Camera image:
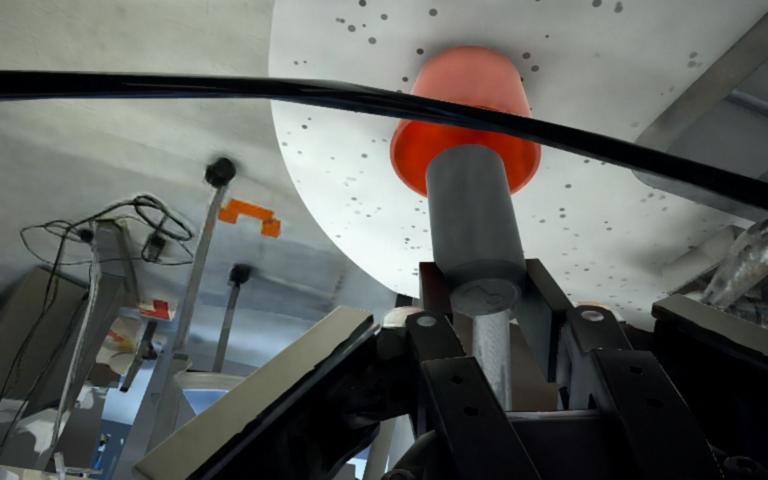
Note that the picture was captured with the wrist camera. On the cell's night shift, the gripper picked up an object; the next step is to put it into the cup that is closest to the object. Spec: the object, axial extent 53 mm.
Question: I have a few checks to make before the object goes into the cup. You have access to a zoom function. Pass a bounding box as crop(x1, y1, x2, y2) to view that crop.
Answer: crop(300, 0, 650, 350)
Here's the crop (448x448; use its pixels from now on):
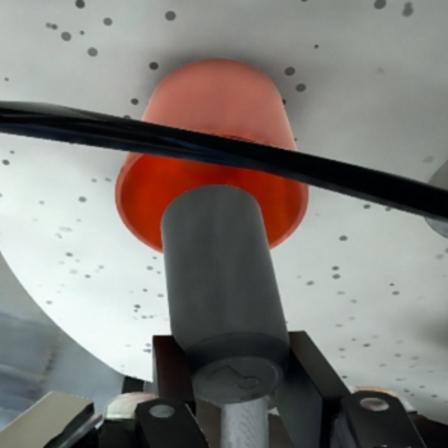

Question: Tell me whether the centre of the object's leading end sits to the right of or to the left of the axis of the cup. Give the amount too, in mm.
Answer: 0 mm

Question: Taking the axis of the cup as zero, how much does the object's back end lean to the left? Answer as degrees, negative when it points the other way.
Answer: -9

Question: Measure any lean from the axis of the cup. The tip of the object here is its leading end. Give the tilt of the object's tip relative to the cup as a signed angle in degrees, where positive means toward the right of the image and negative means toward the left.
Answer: -9°

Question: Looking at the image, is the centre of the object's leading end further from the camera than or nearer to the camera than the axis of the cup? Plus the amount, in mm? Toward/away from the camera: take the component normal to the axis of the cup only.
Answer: nearer, 8 mm

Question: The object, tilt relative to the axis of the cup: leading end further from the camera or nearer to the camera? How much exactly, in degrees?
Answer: further, 1°

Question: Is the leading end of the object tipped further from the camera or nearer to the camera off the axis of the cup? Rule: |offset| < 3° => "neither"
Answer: neither
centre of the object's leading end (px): [209, 216]
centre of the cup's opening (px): [209, 204]
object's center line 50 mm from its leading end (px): [233, 369]
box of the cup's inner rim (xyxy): [121, 134, 301, 260]
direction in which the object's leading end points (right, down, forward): [-0.02, -0.80, 0.59]
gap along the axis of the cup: 12 mm
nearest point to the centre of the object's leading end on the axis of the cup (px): [207, 234]
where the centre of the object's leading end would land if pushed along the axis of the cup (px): [211, 185]
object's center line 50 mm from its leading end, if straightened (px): [201, 371]
